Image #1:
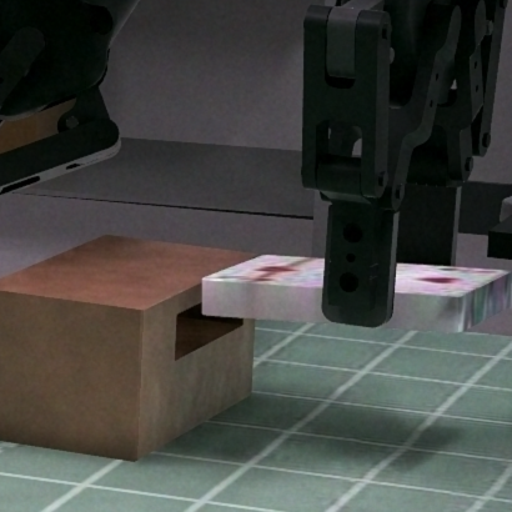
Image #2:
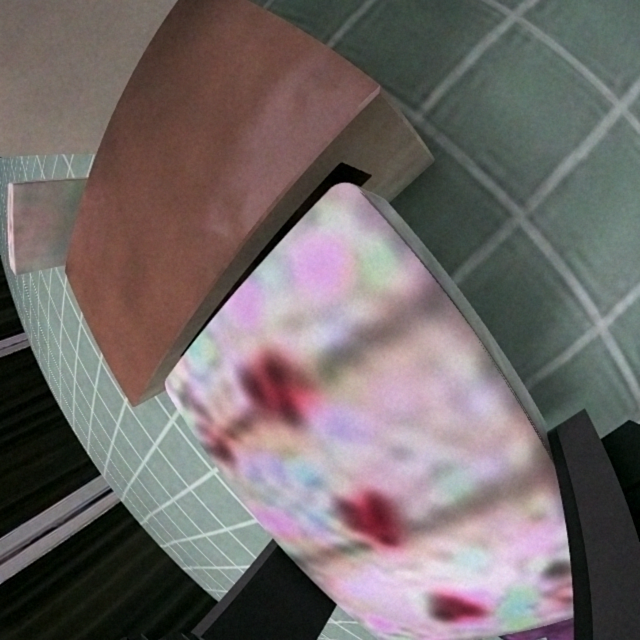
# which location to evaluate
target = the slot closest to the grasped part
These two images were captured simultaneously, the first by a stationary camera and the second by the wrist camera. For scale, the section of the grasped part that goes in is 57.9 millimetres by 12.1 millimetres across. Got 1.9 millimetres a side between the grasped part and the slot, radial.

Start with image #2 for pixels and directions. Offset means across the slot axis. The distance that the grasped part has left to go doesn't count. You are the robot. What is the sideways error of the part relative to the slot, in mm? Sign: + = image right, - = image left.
-5.6 mm
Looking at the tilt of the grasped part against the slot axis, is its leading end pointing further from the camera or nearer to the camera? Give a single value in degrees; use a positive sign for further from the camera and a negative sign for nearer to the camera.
3
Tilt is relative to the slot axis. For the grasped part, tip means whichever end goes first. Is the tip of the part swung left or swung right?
It's swung right.
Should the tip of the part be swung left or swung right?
It should be swung left.
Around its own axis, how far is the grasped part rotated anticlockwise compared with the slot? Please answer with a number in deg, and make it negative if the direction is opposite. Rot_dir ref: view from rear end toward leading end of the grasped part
-2
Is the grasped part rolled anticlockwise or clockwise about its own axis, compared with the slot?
clockwise
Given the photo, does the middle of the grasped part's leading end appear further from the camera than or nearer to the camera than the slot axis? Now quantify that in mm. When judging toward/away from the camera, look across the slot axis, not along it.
nearer, 11.6 mm
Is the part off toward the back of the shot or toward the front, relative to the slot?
Toward the front
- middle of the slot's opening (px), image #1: [210, 320]
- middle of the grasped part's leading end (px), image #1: [230, 284]
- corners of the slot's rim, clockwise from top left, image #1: [176, 314], [245, 280], [243, 325], [174, 361]
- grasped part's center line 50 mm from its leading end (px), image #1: [372, 293]
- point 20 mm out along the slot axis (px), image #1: [266, 327]
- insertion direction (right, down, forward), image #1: [-0.91, -0.11, 0.41]
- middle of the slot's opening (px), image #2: [259, 276]
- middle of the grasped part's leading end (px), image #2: [243, 301]
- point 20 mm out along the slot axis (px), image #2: [316, 350]
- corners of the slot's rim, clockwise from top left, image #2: [340, 161], [372, 175], [220, 338], [179, 357]
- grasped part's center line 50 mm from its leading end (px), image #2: [406, 522]
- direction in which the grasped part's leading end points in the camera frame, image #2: [-0.59, -0.80, 0.14]
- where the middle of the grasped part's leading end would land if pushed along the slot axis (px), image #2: [225, 277]
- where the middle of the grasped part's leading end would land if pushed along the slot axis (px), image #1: [215, 282]
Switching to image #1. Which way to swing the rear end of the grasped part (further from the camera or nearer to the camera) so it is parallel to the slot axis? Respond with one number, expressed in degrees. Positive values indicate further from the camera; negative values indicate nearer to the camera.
0
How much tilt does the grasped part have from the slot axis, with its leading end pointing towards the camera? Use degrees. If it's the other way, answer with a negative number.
0
